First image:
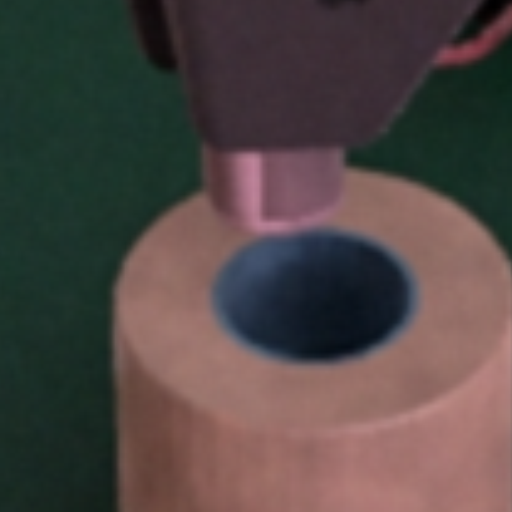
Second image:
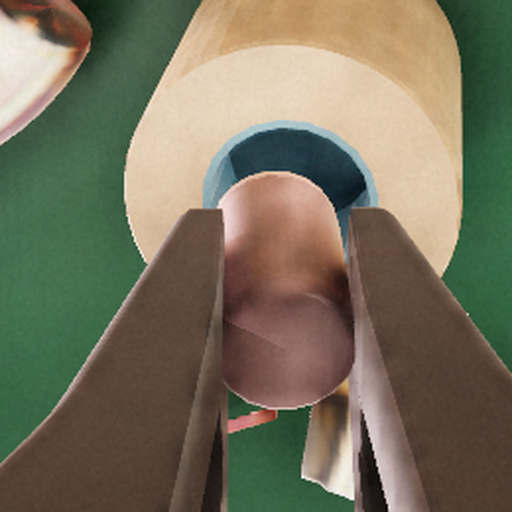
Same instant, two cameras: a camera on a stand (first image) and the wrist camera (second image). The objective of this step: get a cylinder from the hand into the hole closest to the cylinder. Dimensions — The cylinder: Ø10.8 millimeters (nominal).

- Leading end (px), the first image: (276, 205)
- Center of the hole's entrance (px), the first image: (315, 296)
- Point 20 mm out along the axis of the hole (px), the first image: (312, 101)
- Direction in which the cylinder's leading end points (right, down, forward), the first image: [0.06, 0.82, 0.57]
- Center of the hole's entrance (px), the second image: (289, 202)
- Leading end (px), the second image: (274, 224)
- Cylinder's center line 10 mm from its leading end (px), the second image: (279, 285)
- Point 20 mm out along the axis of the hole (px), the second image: (262, 316)
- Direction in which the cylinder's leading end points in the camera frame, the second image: [-0.03, -0.27, 0.96]
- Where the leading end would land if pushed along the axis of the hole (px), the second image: (287, 170)
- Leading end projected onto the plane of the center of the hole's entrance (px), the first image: (278, 307)

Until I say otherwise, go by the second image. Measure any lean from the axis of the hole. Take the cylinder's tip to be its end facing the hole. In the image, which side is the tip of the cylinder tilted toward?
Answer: Left

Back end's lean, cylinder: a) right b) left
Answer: a

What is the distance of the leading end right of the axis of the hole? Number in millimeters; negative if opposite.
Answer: -0.9

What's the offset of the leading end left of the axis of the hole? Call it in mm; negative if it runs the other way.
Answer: 0.9

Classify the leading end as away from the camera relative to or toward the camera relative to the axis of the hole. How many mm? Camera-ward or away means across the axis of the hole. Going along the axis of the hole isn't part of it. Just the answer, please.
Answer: Toward, 3.0 mm

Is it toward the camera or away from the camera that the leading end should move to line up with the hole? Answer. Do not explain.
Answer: Away
